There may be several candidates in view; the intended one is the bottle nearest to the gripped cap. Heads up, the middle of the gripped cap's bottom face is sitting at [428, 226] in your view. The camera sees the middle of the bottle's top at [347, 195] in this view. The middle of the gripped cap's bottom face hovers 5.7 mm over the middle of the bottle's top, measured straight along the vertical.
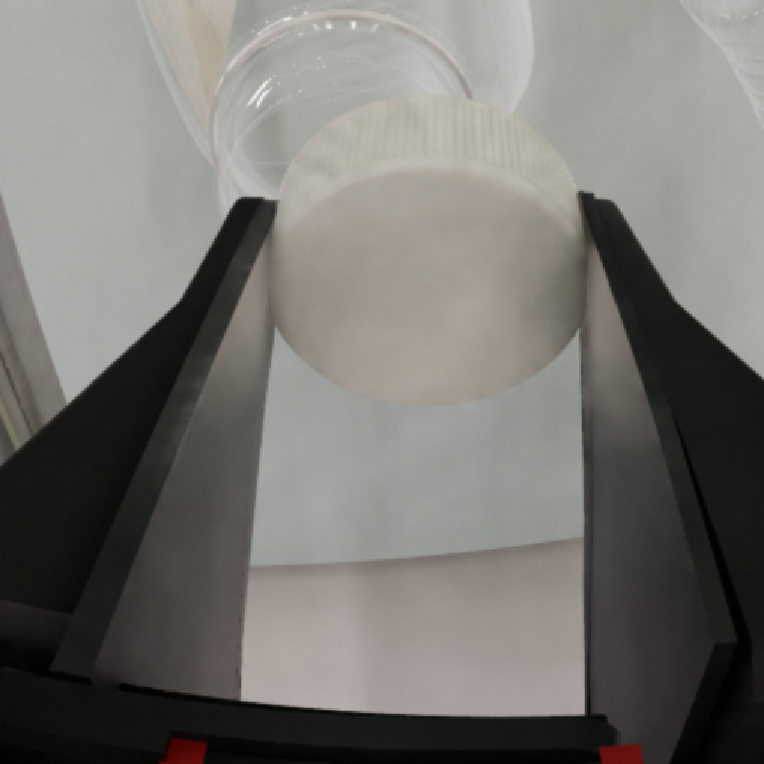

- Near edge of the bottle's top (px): [330, 82]
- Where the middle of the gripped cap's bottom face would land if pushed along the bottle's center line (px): [423, 202]

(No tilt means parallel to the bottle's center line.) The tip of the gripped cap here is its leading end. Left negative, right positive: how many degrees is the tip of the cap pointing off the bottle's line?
7°

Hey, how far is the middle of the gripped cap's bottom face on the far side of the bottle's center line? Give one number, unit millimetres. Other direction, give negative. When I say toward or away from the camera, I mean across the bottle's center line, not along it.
3.1

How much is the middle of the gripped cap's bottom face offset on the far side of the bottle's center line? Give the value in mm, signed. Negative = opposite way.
3.1
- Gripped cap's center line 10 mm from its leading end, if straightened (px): [437, 272]
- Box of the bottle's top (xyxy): [220, 83, 476, 290]

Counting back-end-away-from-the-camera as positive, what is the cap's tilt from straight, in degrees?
-2 degrees
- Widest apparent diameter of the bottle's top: 258 px
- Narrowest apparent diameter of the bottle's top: 207 px
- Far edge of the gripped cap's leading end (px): [439, 336]

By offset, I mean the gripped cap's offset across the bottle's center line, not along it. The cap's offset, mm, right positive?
10.8 mm

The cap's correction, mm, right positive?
-10.8 mm
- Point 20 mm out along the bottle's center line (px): [354, 286]
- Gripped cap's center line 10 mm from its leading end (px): [427, 271]
